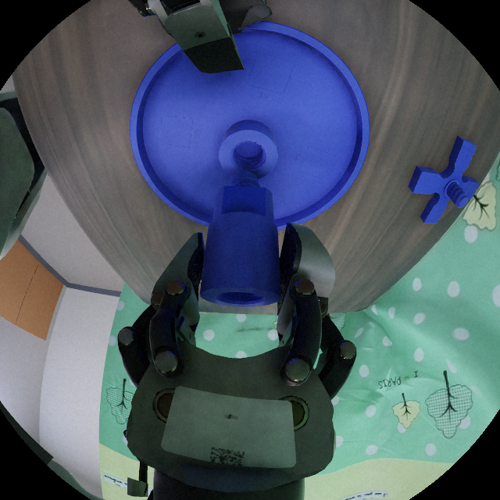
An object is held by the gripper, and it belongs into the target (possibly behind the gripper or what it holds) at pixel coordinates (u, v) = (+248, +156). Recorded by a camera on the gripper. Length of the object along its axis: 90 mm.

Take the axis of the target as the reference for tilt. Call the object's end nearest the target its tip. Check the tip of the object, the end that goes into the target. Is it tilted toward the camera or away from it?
Toward the camera
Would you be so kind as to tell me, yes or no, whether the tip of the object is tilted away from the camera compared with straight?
No
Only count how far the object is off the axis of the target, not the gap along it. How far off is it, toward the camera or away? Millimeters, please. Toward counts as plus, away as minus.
-17 mm
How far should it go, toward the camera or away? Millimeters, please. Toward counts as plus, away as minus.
+17 mm
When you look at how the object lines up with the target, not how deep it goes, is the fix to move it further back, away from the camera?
No
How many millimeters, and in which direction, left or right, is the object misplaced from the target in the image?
1 mm, left
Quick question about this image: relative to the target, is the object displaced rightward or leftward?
It's displaced leftward.
